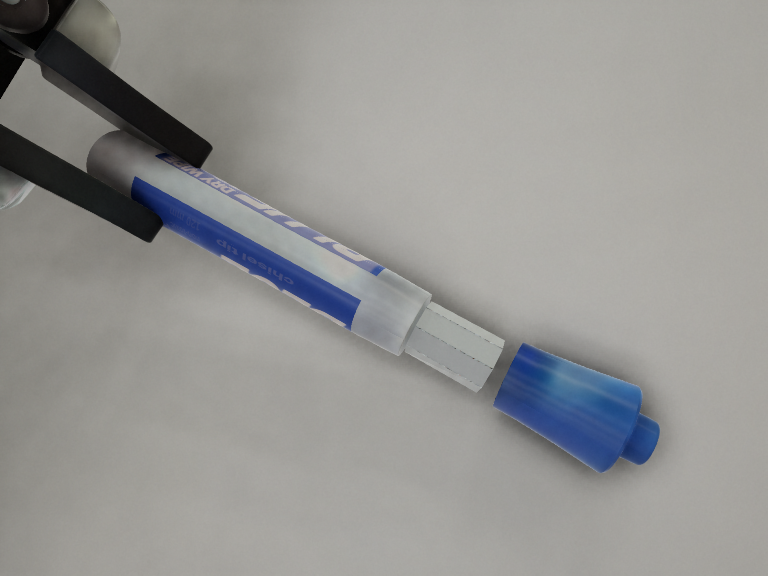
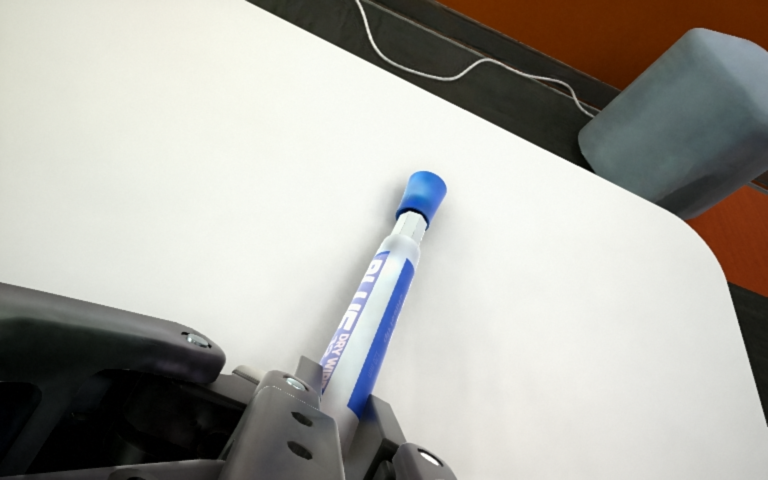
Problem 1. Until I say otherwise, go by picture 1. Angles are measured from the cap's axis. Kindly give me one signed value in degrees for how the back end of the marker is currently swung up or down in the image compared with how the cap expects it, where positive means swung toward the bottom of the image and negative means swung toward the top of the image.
-2°

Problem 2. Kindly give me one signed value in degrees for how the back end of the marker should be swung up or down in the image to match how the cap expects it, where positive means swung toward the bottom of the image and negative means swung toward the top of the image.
+2°

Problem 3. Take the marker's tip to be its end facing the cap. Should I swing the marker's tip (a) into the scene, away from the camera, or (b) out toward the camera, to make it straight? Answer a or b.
b

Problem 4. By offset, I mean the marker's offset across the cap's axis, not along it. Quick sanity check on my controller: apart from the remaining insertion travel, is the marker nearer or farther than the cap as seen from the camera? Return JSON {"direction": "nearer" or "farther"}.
{"direction": "nearer"}
